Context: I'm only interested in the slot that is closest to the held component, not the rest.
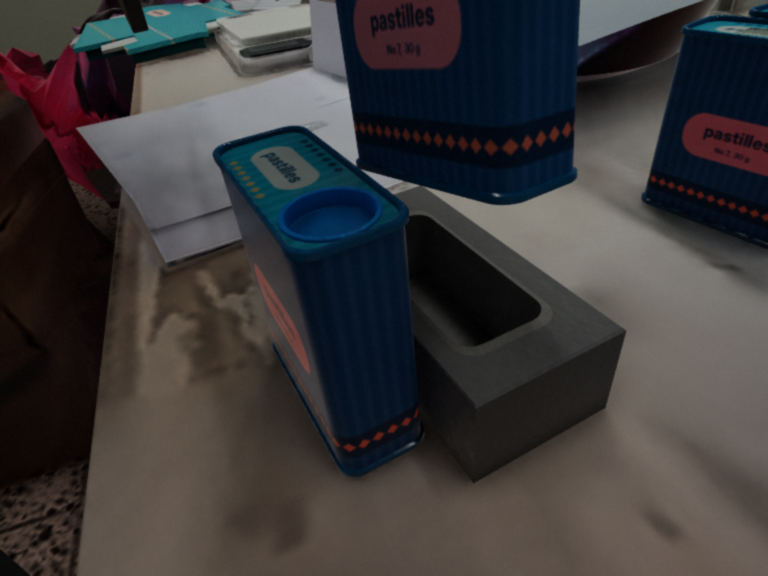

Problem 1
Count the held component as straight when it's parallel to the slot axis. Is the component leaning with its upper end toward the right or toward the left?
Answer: Its upper end is leaning toward the left.
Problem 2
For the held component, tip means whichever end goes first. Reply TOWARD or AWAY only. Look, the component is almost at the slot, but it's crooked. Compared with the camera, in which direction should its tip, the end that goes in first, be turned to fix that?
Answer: AWAY
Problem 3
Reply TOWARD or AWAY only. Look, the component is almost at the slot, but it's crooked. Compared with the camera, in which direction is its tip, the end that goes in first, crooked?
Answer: TOWARD
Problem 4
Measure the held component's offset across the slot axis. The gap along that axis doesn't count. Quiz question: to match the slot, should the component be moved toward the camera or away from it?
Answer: Toward it
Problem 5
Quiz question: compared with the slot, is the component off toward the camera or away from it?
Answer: Away from it
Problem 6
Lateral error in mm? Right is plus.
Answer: 5.7 mm
